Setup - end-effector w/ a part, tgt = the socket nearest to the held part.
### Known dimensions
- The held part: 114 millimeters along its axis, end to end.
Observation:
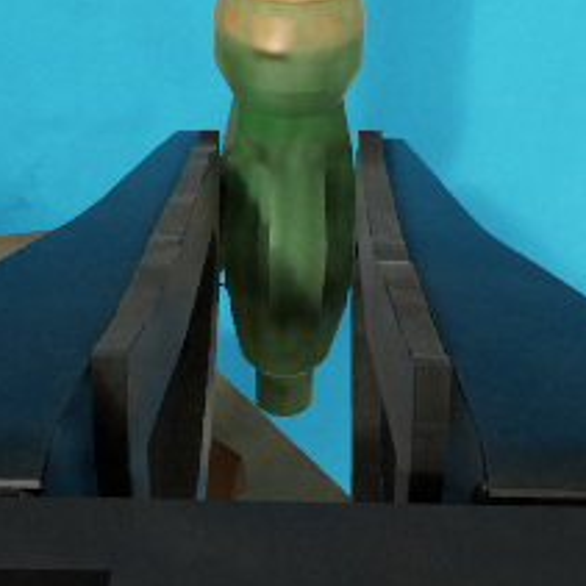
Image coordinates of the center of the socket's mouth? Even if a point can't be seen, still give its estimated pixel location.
(178, 466)
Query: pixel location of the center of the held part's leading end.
(284, 399)
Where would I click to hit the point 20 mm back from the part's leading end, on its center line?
(286, 260)
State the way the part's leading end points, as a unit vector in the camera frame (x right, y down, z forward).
[-0.03, 0.84, 0.54]
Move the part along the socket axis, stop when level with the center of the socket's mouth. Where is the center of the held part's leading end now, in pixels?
(261, 480)
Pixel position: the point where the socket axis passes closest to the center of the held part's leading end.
(199, 383)
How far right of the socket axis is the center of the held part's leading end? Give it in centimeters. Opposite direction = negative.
1.01
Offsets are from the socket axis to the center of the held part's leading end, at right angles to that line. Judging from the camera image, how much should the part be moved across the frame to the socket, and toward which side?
10.1 mm toward the left
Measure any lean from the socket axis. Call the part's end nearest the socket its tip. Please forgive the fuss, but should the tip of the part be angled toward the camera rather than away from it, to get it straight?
Yes
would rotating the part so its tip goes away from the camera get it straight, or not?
no
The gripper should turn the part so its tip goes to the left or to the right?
So the tip goes to the left.
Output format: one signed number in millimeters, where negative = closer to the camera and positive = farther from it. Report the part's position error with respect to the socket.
1.4
